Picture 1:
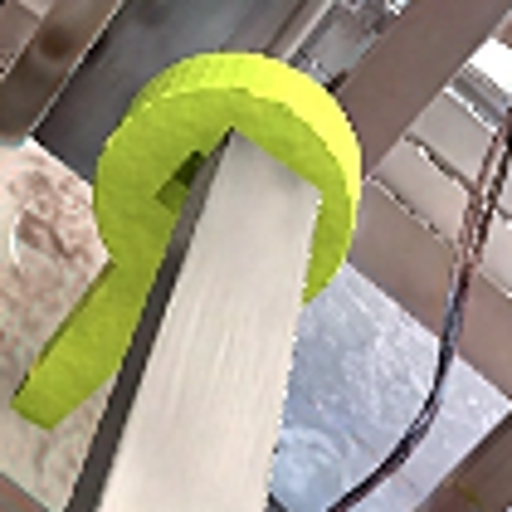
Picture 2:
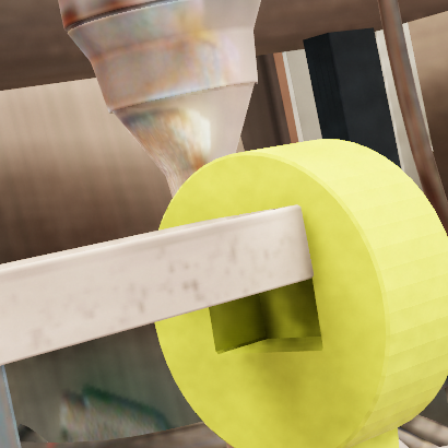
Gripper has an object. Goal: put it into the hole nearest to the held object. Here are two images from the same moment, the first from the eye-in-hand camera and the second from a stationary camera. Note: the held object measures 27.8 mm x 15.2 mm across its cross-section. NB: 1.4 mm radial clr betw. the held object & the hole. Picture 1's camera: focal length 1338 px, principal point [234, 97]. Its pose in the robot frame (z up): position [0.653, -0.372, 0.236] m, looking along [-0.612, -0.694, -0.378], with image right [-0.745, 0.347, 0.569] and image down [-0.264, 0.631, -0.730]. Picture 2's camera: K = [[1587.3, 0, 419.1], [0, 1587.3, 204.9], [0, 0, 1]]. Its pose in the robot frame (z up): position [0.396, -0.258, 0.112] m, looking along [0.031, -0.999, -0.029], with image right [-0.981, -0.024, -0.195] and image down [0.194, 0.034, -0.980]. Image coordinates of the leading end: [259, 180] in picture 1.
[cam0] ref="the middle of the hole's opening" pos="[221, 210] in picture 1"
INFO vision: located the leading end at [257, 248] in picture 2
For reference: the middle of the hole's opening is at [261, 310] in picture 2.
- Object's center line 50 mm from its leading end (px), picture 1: [231, 281]
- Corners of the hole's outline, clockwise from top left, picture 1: [195, 148], [290, 224], [246, 270], [152, 197]
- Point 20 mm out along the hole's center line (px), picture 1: [207, 247]
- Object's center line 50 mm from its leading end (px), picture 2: [76, 292]
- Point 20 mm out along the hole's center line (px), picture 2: [194, 329]
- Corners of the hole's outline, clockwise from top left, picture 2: [202, 272], [310, 263], [323, 350], [216, 354]
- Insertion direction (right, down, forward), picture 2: [0.59, -0.14, 0.80]
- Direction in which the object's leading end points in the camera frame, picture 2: [0.58, -0.14, 0.81]
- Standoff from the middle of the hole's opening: 0.3 mm
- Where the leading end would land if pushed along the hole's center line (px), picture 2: [258, 248]
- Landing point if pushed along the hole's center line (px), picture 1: [259, 180]

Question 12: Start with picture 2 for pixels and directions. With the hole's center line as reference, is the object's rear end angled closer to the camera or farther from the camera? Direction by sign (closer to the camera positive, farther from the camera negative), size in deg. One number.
1

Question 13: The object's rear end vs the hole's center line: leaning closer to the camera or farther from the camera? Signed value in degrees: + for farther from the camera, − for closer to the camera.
-1

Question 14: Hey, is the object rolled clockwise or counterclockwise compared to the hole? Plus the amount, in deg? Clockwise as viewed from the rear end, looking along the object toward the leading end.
Counterclockwise, 3°

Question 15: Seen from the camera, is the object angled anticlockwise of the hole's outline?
Yes

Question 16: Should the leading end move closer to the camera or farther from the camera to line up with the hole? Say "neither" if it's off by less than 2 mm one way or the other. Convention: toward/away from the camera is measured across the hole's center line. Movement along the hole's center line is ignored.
Farther

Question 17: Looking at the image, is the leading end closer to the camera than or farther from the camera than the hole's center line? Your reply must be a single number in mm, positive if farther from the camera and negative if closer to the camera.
-3.6
